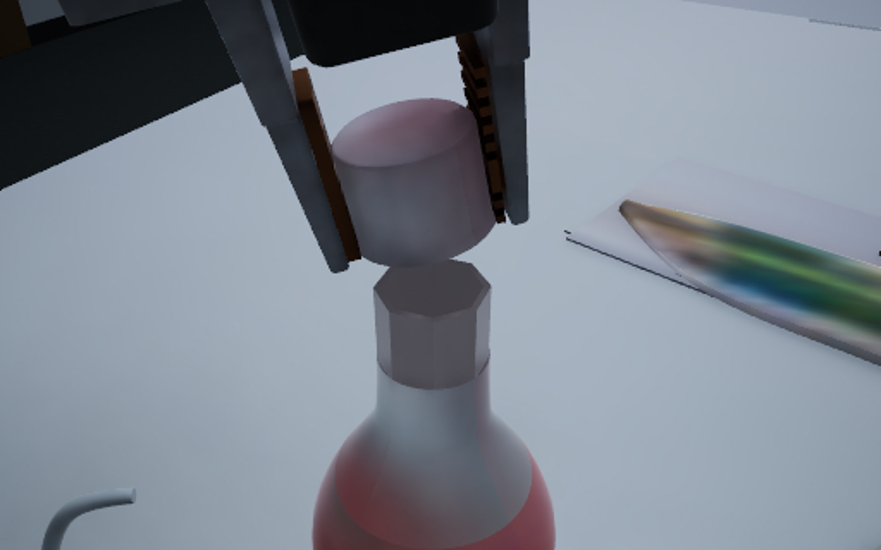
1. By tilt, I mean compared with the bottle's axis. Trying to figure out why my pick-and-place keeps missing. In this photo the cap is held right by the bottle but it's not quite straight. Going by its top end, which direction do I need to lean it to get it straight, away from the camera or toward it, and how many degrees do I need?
Away from the camera, 2°
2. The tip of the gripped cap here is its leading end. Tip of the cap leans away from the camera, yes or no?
Yes
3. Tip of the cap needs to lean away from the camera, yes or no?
No
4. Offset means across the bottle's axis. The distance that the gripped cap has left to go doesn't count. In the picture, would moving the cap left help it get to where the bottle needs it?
No
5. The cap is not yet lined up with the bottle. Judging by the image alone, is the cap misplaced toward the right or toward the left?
Toward the left
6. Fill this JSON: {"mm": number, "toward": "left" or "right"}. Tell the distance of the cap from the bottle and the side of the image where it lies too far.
{"mm": 1.6, "toward": "left"}
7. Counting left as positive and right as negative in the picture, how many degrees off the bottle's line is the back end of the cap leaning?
11°
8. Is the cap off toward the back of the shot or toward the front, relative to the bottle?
Toward the back
